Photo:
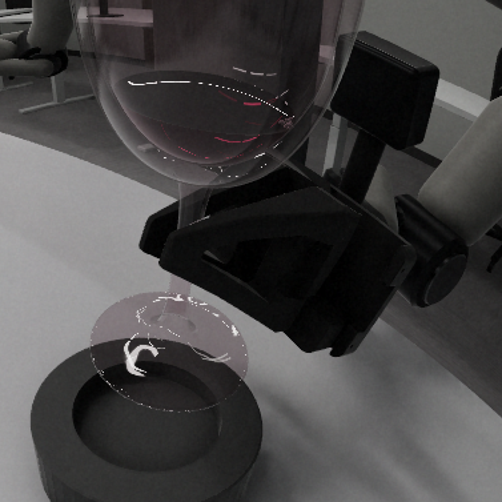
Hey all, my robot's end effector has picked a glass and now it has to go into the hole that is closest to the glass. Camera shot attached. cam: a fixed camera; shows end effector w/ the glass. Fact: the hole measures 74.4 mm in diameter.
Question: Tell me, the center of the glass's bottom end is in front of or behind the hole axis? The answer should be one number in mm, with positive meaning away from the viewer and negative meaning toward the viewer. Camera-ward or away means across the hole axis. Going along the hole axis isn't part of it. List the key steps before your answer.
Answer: Lower end at [169, 349], hole at [147, 411]
Gap along the axis ≈ 32.4 mm
Pushed straight in, it lands at [165, 398]
Its miss has a component of 14.5 px away from the viewer
Scale that way ≈ 1.44 px/mm
Offset = 14.5 / 1.44 = 10.1 mm
Answer: 10.1
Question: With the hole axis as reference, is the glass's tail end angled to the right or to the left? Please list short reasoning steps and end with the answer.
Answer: Lower end at [169, 349]
50 mm back along its center line: [183, 264]
If it were straight, that would be at [175, 256]
The difference has a component of 7.9 px to the right
At about 2.54 px/mm, that's 7.9 / 2.54 = 3.1 mm
Its tail end leans asin(3.1 / 50) = 4° that way, so its lower end points to the left
Answer: Right
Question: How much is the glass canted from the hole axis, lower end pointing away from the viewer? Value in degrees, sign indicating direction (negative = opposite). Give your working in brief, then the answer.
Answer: If it were straight, the glass would be seen about 50° from end-on
It's seen about 44° from end-on
Its tail end leans 50 - 44 = 6° toward the viewer, so its lower end points away from the viewer
Answer: 6
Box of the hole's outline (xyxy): [72, 360, 221, 471]
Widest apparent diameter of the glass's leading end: 158 px
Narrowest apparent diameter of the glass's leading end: 113 px
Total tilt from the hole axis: 7°
